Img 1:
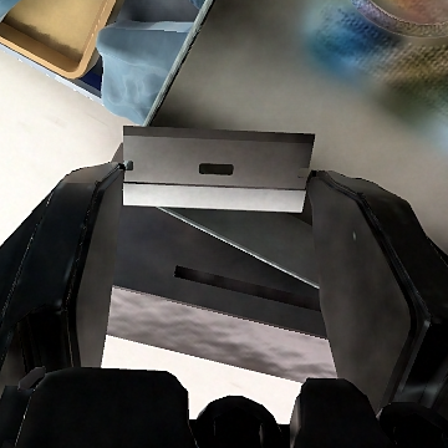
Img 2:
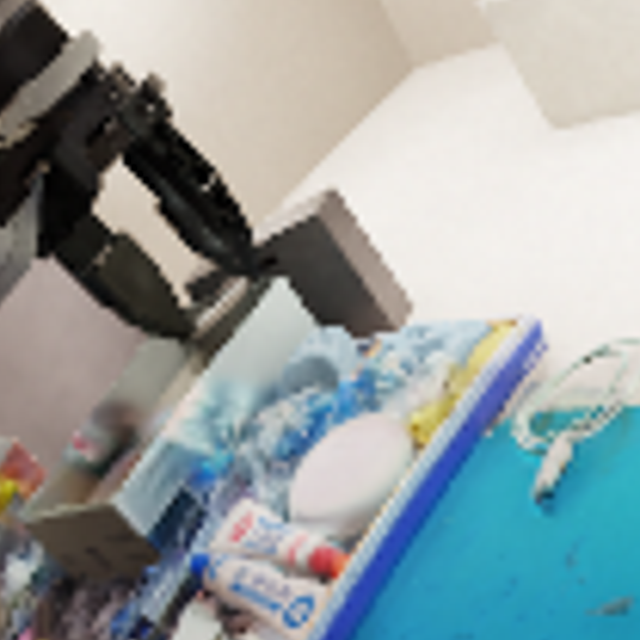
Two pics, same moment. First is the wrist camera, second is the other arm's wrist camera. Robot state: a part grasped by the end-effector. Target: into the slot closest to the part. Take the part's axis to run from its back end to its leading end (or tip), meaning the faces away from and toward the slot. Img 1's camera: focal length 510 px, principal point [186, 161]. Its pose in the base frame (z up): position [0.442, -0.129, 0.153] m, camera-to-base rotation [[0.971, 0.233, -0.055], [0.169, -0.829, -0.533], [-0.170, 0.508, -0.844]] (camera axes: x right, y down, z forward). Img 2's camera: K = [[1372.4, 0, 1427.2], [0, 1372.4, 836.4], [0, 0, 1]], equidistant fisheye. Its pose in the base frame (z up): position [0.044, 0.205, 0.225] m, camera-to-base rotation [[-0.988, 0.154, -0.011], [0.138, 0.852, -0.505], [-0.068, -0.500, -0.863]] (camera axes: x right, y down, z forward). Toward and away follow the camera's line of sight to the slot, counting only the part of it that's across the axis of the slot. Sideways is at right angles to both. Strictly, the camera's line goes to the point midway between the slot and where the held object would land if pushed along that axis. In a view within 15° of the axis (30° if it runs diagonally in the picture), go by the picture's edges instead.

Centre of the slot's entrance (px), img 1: [254, 289]
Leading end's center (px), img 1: [212, 208]
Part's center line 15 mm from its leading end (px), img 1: [217, 148]
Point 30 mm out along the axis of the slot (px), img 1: [285, 198]
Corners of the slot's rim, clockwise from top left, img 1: [176, 265], [333, 303], [335, 315], [173, 276]
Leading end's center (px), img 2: [229, 293]
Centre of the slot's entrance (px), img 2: [242, 276]
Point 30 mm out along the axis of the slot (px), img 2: [211, 324]
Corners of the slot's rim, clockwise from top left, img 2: [207, 291], [274, 253], [279, 261], [213, 298]
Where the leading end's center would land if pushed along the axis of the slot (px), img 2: [259, 249]
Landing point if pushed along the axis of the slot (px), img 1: [190, 295]
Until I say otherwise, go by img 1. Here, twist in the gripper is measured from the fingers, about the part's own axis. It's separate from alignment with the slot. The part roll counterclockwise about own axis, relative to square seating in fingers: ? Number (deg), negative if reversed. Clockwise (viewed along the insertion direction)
1
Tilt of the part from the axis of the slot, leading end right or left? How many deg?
Right, 7 degrees
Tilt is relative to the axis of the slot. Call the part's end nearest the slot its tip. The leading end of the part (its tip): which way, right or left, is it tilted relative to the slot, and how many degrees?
Right, 7°
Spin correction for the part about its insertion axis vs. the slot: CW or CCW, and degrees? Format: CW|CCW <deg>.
CW 8
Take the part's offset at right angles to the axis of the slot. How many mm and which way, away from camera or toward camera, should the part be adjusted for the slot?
8.7 mm away from the camera.
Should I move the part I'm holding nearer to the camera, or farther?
I should move it farther.
